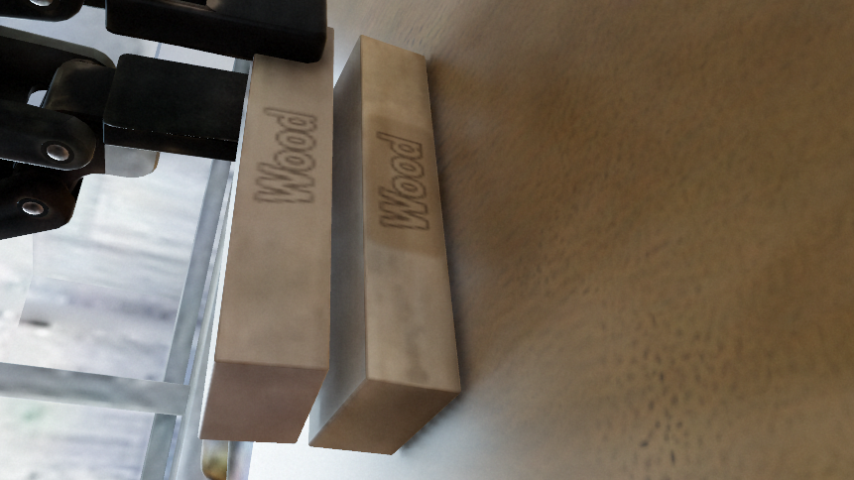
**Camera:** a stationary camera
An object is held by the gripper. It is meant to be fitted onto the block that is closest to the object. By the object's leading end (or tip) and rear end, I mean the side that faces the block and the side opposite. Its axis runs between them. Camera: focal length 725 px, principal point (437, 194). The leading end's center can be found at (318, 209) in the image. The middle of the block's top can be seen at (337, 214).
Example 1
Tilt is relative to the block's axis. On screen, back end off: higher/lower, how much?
Lower, 5.1°
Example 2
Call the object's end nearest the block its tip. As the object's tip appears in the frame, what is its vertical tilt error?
Tip tilted up
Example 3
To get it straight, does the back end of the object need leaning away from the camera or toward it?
Toward the camera
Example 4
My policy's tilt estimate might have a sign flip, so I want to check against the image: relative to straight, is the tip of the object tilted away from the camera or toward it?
The tip is tilted toward the camera.
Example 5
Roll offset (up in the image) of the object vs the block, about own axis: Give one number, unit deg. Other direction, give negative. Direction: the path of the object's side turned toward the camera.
+1.0
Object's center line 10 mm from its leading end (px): (260, 201)
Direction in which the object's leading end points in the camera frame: [0.95, 0.15, 0.29]
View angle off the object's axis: 82.2°
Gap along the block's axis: 3.4 mm
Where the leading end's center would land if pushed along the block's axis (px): (336, 213)
